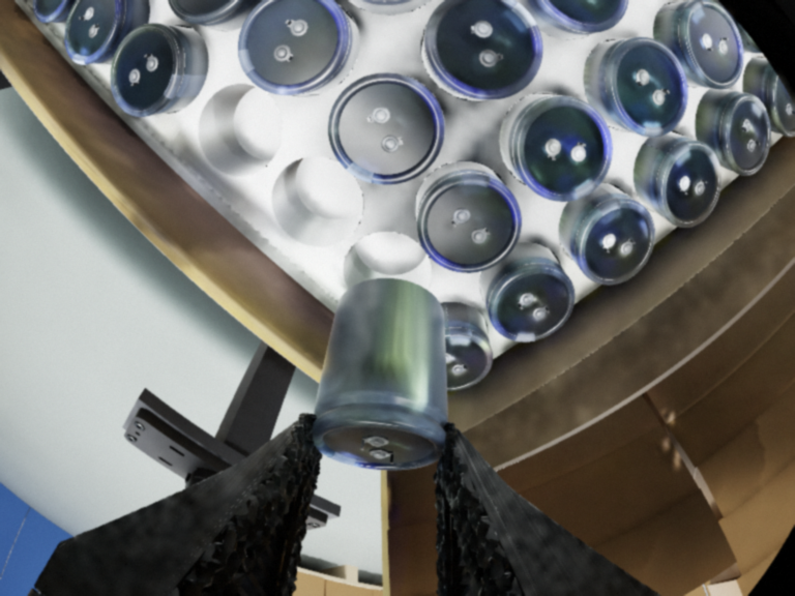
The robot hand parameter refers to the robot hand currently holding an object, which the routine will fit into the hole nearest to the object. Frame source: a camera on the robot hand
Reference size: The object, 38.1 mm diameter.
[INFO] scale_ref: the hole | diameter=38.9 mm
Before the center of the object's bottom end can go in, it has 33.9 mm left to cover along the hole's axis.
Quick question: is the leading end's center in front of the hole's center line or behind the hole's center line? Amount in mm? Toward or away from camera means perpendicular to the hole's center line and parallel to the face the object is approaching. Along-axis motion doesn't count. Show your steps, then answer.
Leading end at [389, 316], hole at [387, 273]
Gap along the axis ≈ 33.9 mm
Pushed straight in, it lands at [394, 270]
Its miss has a component of 4.0 px toward the viewer
Scale that way ≈ 2.0 px/mm
Offset = 4.0 / 2.0 = 2.0 mm
=> in front, 2.0 mm
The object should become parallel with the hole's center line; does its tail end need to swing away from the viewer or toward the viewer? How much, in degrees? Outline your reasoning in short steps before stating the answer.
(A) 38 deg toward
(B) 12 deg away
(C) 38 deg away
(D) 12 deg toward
If it were straight, the object would be seen about 36° from end-on
It's seen about 48° from end-on
Its tail end leans 48 - 36 = 12° away from the viewer, so its leading end points toward the viewer
=> D
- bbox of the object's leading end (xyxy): [336, 275, 443, 348]
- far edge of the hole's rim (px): [382, 310]
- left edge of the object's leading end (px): [336, 309]
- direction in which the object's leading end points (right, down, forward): [0.05, -0.71, 0.71]
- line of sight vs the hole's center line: 29 deg
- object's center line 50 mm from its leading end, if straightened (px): [377, 433]
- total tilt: 12 deg
